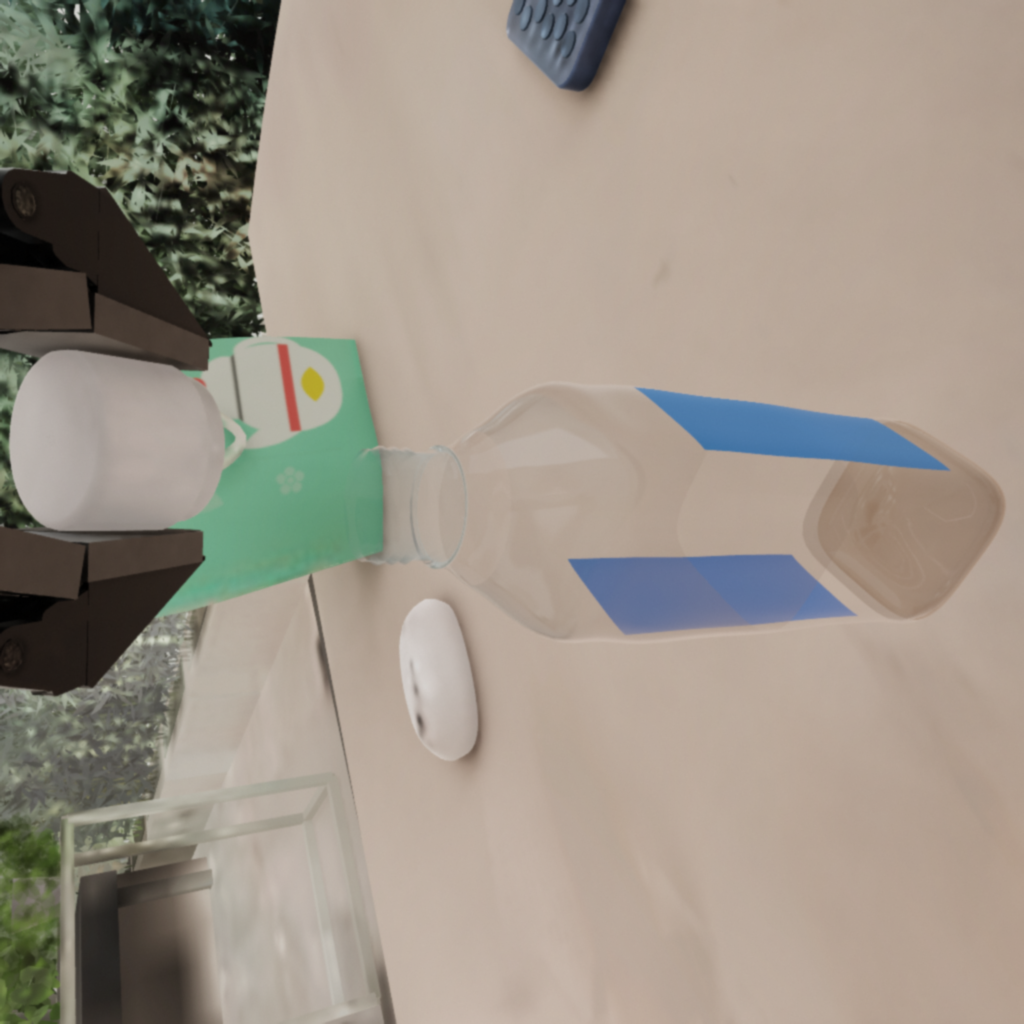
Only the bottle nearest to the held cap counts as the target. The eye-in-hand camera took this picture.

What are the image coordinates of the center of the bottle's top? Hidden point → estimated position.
(371, 505)

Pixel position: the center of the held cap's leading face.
(178, 448)

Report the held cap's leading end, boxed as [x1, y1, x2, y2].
[135, 375, 226, 522]

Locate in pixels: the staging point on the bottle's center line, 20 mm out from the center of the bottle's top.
(281, 503)

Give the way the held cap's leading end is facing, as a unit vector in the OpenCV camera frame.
[0.54, 0.00, 0.84]

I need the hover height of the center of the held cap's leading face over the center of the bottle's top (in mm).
40 mm

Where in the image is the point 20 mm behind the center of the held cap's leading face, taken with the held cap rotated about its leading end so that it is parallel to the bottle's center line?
(62, 442)

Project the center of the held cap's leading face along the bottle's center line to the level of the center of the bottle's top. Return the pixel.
(371, 459)

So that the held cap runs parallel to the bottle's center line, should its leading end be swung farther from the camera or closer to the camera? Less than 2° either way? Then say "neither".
closer

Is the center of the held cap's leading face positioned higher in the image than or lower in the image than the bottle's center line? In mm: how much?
higher, 10 mm

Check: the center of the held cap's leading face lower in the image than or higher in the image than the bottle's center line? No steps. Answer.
higher
